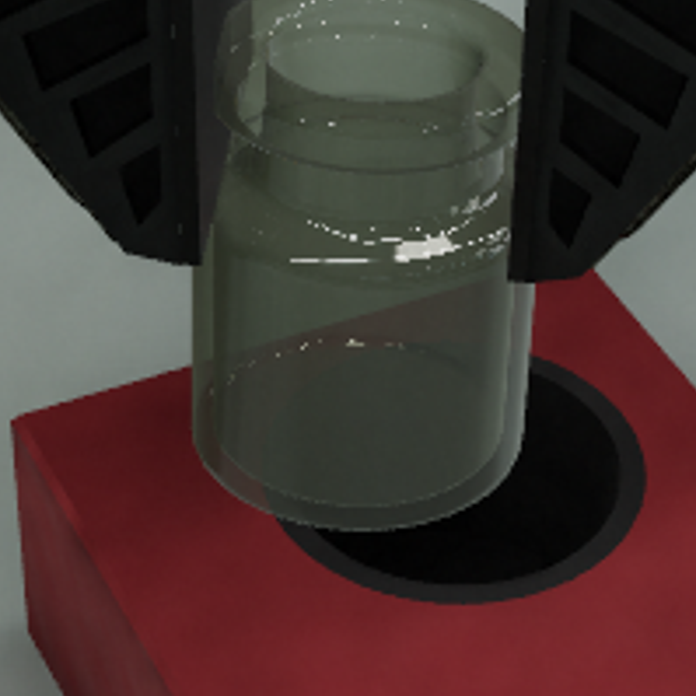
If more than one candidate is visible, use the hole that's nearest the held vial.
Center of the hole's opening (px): (455, 465)
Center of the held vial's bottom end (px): (358, 434)
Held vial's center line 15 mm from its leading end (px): (366, 241)
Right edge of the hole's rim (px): (621, 472)
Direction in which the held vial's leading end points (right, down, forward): [-0.12, 0.83, 0.54]
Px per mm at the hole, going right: 14.9
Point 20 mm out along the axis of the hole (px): (470, 234)
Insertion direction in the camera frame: [-0.12, 0.76, 0.64]
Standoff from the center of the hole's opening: 4.0 mm
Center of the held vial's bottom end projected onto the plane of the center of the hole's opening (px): (356, 478)
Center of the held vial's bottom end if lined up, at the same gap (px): (458, 422)

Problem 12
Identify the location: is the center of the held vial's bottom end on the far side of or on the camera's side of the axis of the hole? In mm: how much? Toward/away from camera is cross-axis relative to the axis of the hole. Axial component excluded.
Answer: 1.6 mm to the camera's side

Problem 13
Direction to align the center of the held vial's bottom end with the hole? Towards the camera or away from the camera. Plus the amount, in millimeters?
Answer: 1.6 mm away

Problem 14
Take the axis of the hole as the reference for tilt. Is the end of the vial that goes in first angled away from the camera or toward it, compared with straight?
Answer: toward

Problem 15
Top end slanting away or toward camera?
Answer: away

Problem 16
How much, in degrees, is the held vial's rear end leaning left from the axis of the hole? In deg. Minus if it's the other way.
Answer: -0.2
